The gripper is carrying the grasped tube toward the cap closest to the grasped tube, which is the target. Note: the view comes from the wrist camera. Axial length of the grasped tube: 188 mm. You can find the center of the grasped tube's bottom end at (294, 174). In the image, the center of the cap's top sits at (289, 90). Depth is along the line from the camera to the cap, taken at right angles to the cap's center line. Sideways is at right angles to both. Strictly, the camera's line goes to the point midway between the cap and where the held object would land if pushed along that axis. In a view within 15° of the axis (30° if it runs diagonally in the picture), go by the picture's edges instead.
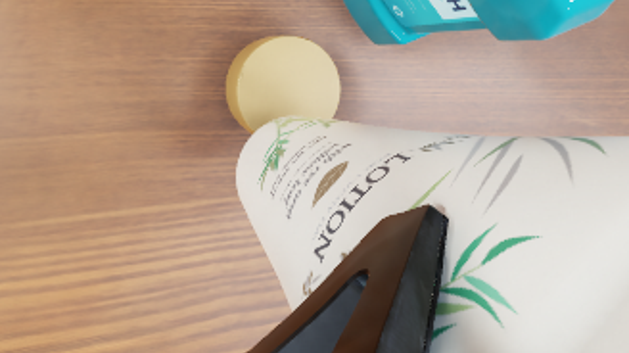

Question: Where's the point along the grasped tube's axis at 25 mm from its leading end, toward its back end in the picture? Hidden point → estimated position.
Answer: (308, 184)
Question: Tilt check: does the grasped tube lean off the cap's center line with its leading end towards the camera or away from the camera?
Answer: away
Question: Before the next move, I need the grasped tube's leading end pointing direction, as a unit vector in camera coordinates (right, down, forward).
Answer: [-0.16, -0.02, 0.99]
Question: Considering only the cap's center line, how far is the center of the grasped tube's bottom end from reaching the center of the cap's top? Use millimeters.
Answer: Unclear from this far: probably 10 to 39 mm. A closer look would help.
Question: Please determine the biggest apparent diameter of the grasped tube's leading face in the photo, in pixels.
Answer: 118
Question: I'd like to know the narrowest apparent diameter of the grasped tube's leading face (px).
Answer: 114
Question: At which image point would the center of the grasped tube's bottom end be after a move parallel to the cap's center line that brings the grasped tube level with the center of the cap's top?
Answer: (283, 168)
